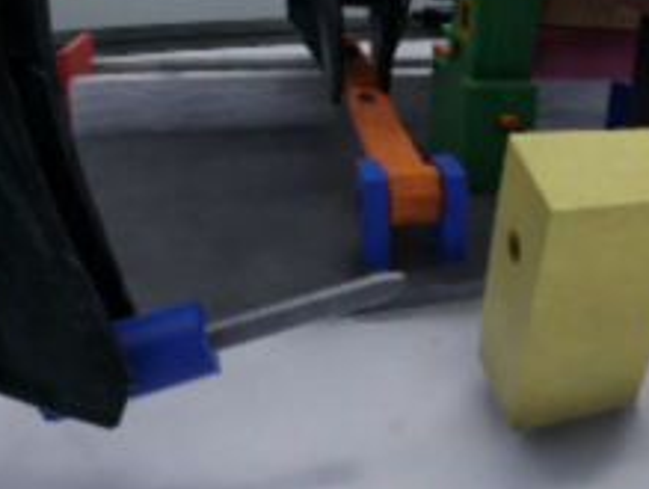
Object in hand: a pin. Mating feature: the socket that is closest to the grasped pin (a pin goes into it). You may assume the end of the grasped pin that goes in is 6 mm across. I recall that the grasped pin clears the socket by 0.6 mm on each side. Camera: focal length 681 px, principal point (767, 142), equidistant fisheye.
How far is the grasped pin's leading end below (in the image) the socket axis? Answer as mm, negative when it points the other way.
4
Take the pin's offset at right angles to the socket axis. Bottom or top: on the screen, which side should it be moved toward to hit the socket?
top
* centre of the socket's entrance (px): (514, 246)
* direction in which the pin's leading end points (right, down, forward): [0.73, -0.21, 0.65]
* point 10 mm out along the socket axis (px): (469, 251)
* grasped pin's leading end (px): (405, 278)
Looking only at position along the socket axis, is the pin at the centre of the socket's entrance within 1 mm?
no
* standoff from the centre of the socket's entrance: 23 mm
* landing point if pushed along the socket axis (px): (509, 266)
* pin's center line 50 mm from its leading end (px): (178, 346)
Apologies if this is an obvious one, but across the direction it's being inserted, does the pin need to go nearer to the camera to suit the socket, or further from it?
nearer
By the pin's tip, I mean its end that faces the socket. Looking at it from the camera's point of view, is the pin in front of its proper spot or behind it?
behind
